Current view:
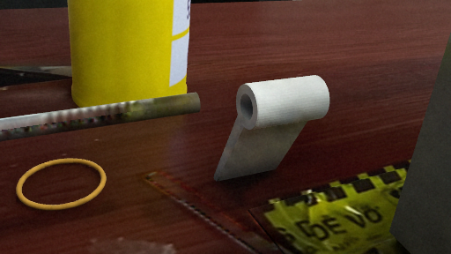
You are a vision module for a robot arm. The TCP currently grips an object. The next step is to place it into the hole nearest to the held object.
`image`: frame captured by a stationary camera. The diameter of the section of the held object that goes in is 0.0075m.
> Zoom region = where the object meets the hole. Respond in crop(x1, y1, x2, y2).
crop(110, 0, 320, 210)
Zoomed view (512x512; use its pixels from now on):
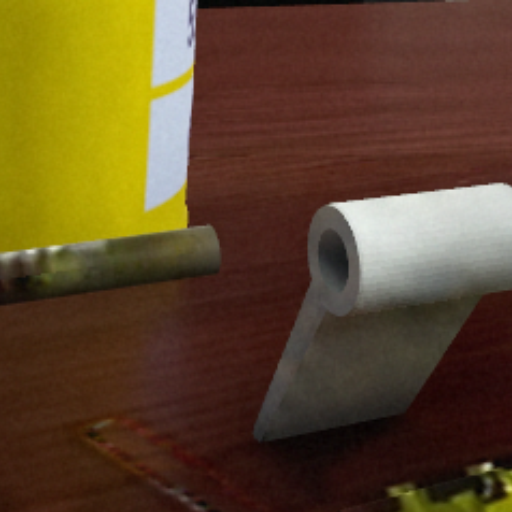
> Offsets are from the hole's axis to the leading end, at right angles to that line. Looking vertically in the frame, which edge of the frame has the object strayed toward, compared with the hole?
The top edge
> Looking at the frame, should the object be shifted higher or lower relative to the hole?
Lower
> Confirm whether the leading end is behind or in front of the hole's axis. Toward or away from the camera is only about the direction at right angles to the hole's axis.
behind
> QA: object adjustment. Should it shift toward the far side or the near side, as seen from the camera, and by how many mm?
Near side, 7 mm
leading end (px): [212, 249]
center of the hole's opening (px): [333, 260]
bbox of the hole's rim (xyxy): [317, 228, 348, 293]
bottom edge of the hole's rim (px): [337, 293]
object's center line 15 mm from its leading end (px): [114, 264]
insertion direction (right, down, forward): [0.90, -0.14, 0.41]
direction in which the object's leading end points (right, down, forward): [0.93, -0.15, 0.34]
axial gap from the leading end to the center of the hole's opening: 16 mm
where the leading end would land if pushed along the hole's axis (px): [307, 237]
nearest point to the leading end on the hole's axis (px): [235, 274]
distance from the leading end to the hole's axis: 9 mm
